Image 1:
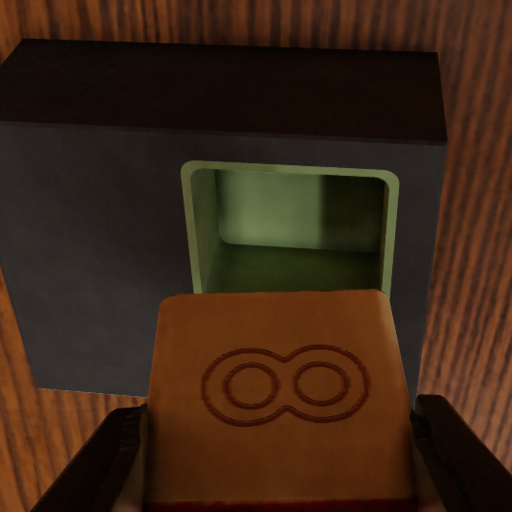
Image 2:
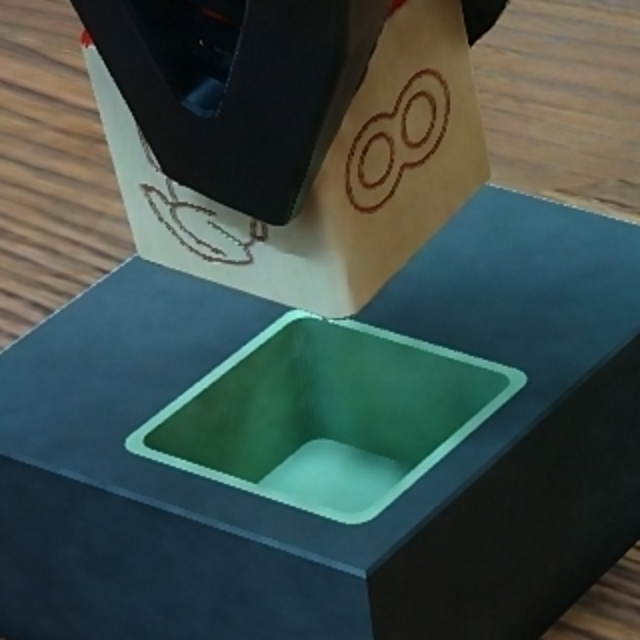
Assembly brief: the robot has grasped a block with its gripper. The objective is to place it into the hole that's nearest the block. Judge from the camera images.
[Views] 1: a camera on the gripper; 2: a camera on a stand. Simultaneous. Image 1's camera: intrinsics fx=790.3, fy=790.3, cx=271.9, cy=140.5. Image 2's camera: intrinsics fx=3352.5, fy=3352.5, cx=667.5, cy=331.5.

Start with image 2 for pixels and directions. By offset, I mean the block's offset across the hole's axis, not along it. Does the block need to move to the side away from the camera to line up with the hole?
Yes
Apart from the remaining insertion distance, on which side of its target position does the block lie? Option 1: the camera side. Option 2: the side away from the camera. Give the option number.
1
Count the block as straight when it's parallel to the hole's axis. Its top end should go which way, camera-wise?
Away from the camera.
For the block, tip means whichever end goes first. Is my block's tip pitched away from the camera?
Yes.
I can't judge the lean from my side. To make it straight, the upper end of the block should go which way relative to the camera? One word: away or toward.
away
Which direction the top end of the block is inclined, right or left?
It is inclined to the left.
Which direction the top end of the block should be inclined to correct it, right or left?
It should be inclined to the right.
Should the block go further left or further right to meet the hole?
left
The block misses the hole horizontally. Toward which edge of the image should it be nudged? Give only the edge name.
left
